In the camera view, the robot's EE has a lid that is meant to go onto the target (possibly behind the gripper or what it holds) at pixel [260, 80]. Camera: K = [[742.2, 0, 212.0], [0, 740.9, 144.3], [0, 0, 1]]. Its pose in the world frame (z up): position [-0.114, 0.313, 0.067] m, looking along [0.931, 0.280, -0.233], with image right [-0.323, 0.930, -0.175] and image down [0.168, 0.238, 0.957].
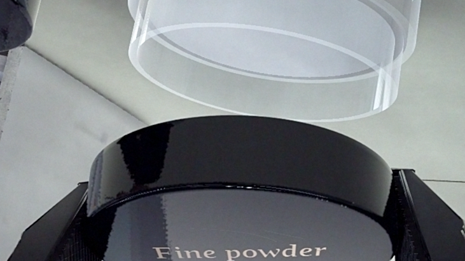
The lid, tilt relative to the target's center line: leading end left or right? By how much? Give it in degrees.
left, 7°
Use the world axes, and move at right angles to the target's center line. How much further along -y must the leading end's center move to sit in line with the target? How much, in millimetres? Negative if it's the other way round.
+0.2
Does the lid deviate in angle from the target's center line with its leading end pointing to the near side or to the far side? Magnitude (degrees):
far side, 14°
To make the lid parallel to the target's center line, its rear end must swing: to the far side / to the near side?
far side
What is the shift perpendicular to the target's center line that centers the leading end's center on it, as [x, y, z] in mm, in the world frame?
[-1.1, -0.2, 0.0]
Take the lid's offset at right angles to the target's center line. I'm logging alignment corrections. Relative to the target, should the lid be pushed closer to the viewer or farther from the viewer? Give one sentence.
It should be pushed closer to the viewer.
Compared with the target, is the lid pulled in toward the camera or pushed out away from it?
Pushed out
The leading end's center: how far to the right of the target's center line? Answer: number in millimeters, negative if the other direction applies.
-0.2
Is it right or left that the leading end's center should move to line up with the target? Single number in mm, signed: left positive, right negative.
-0.2
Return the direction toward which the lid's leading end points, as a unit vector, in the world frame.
[0.26, -0.04, -0.96]
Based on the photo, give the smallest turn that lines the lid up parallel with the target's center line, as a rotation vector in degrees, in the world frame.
[2, 15, 0]
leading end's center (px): [240, 188]
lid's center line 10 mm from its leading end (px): [238, 242]
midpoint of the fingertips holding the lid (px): [242, 179]
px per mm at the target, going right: 5.6
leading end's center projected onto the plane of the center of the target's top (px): [259, 81]
